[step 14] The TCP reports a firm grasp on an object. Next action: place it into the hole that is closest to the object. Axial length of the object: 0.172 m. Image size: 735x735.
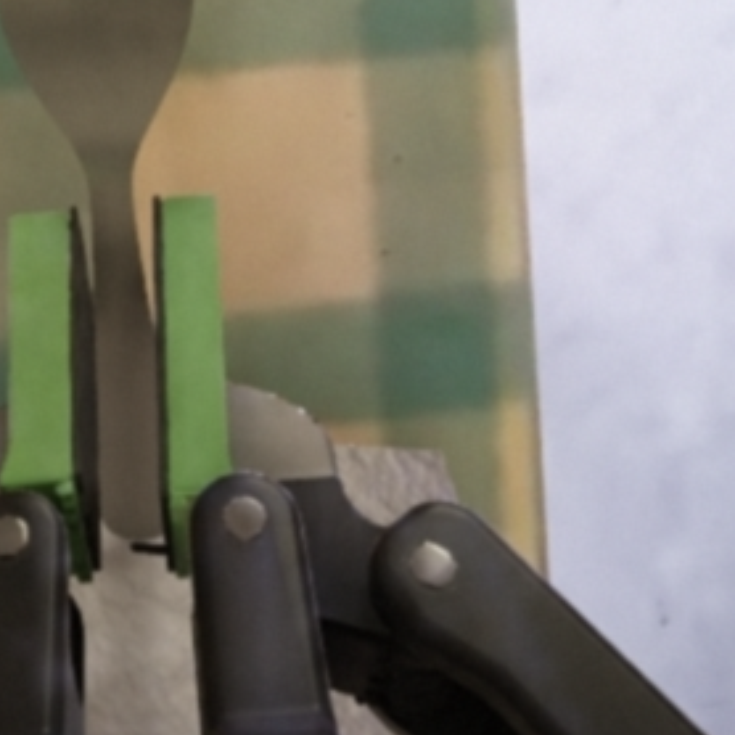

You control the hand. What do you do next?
Swing the object's tail end 8 degrees to the right and 13 degrees further from the camera, pivoting on its leading end. Move the object 5.9 mm to the right and 1.9 mm further from the camera. Then guide it straight in.

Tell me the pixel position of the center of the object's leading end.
(143, 538)

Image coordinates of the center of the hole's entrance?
(173, 550)

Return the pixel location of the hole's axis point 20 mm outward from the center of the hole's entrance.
(192, 482)

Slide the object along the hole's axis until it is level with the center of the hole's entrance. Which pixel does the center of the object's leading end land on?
(140, 549)
